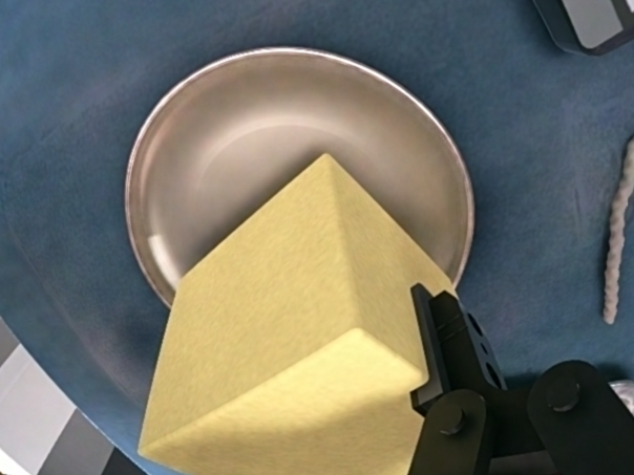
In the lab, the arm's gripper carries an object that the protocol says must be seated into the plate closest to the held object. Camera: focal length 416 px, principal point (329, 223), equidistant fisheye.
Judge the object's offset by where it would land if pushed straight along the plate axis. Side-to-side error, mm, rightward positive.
14.1 mm
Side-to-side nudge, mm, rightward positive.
-14.1 mm
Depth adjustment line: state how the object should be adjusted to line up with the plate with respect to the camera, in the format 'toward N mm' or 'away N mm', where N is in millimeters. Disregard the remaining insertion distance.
toward 5.8 mm
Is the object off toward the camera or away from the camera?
away from the camera
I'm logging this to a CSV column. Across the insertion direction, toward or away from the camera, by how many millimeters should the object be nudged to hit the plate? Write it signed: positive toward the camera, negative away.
5.8
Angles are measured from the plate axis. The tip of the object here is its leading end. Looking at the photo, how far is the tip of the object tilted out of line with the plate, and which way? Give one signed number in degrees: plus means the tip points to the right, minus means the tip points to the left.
-10.7°
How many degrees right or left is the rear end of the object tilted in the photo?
10.7° right.
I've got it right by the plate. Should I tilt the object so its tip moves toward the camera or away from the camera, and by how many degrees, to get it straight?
Tip away from the camera, 3.9°
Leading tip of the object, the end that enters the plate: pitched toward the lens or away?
Toward the lens
